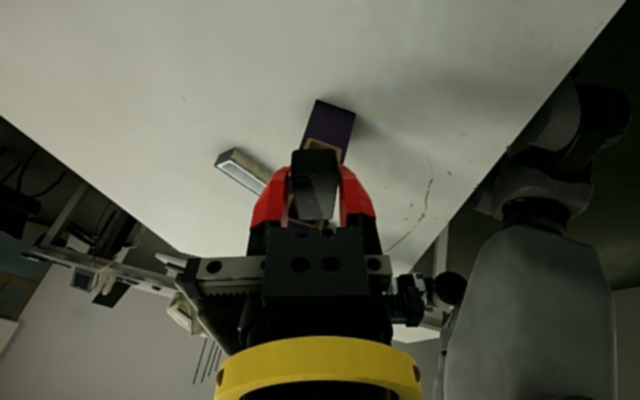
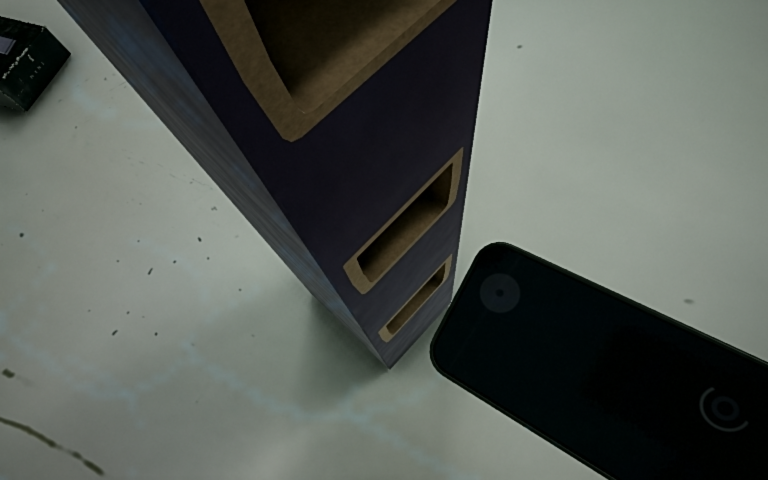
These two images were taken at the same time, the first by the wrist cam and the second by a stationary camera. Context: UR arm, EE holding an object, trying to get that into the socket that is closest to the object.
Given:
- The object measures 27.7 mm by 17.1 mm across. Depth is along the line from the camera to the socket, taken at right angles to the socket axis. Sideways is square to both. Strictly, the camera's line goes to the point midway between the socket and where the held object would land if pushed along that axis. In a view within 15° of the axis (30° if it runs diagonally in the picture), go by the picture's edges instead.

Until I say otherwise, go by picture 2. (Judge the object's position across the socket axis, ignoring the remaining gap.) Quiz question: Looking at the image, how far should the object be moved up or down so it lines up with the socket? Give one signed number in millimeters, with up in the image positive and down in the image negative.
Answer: +5 mm

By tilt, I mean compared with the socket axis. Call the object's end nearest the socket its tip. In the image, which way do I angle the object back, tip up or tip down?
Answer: Tip up

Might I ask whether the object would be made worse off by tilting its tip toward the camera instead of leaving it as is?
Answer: No

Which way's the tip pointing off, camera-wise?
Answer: Away from the camera.

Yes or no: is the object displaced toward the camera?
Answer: Yes
